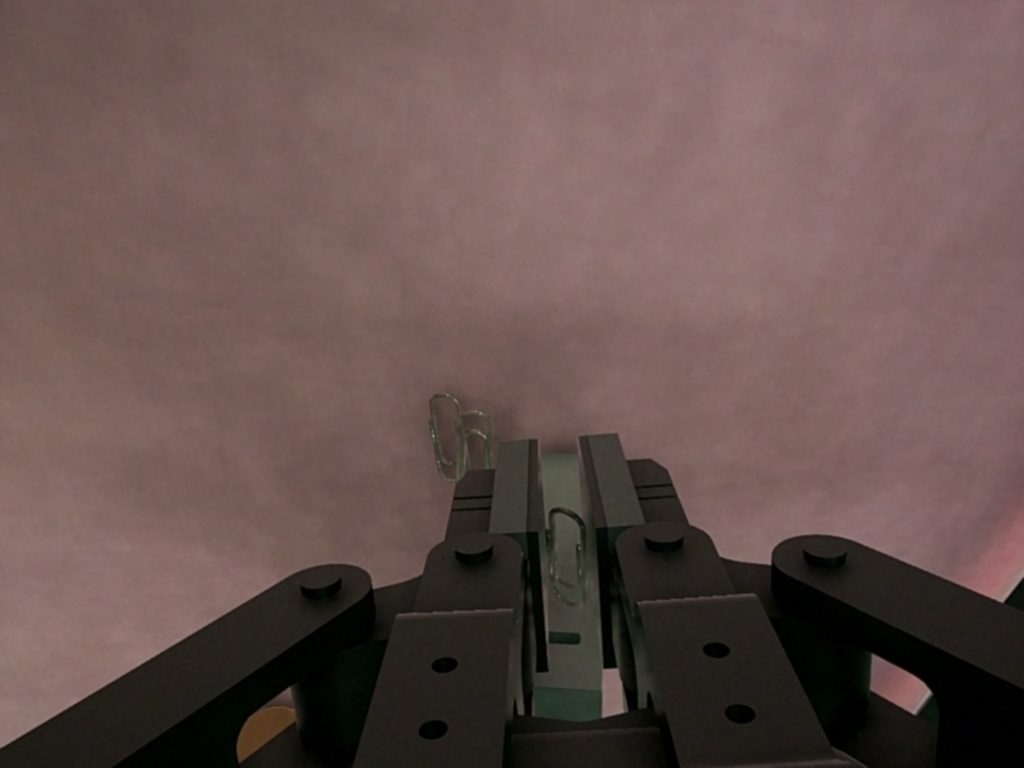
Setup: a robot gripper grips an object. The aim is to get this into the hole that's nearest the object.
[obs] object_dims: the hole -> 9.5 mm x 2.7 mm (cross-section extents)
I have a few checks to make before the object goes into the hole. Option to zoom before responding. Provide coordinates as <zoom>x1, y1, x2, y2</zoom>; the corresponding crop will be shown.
<zoom>460, 460, 690, 690</zoom>
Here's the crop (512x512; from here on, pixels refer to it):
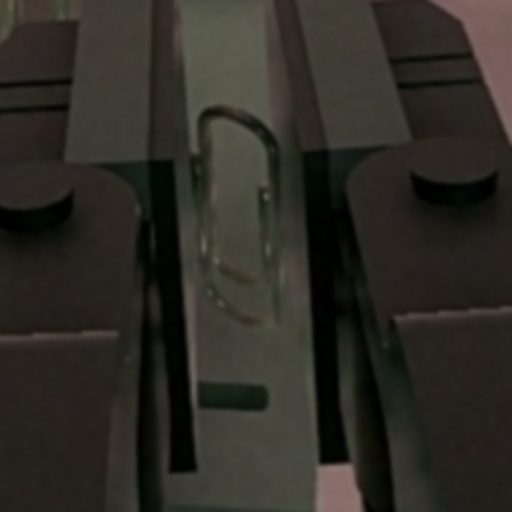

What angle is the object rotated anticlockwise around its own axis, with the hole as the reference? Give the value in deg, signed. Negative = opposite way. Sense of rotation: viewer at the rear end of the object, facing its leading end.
-25

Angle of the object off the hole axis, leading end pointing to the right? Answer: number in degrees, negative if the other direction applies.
1

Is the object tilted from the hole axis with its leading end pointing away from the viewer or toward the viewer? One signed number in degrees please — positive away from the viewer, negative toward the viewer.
3

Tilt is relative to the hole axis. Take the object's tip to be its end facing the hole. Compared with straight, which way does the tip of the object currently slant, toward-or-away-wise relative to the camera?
Away from the camera

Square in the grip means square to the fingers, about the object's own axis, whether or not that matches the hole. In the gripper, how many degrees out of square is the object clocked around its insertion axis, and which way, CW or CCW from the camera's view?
31° CW

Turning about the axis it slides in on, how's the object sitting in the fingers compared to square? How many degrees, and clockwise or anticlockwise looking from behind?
31 degrees clockwise

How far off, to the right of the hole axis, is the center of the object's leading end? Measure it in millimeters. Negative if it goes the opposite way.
2.6

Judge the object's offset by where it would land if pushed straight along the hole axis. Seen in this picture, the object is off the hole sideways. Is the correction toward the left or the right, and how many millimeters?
Toward the left, 2.6 mm

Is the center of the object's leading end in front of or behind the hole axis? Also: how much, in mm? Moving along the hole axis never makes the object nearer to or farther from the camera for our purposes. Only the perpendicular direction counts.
Behind, 0.3 mm
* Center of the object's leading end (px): [243, 320]
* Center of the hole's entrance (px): [214, 395]
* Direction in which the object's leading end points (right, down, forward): [0.07, 0.71, 0.70]
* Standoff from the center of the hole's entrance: 10.4 mm
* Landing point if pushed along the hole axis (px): [244, 391]
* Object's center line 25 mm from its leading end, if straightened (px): [238, 122]
